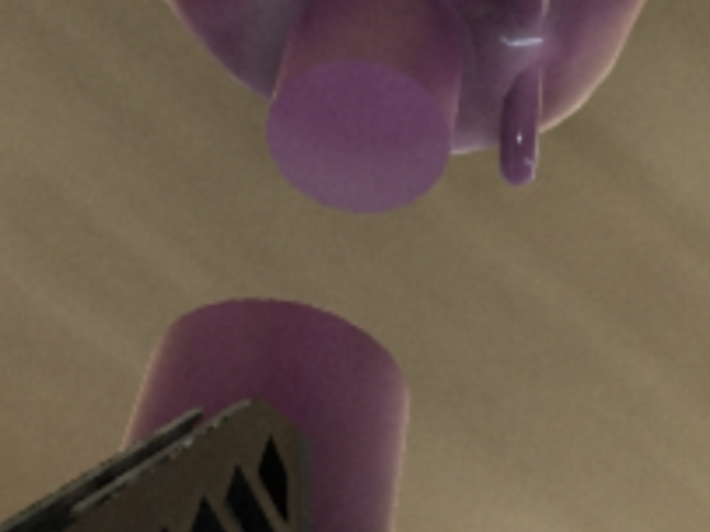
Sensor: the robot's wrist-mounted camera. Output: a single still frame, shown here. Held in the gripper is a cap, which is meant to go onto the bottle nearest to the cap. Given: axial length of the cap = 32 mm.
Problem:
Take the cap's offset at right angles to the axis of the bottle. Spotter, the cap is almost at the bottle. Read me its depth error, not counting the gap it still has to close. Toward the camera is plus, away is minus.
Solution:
-6.3 mm
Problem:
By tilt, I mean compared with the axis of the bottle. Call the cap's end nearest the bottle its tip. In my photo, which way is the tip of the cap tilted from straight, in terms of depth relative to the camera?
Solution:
Toward the camera
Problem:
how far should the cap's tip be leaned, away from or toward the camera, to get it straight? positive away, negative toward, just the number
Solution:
+9°
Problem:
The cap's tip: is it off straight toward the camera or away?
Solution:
Toward, by 9°.
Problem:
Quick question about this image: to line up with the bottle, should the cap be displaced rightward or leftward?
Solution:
It should be displaced rightward.
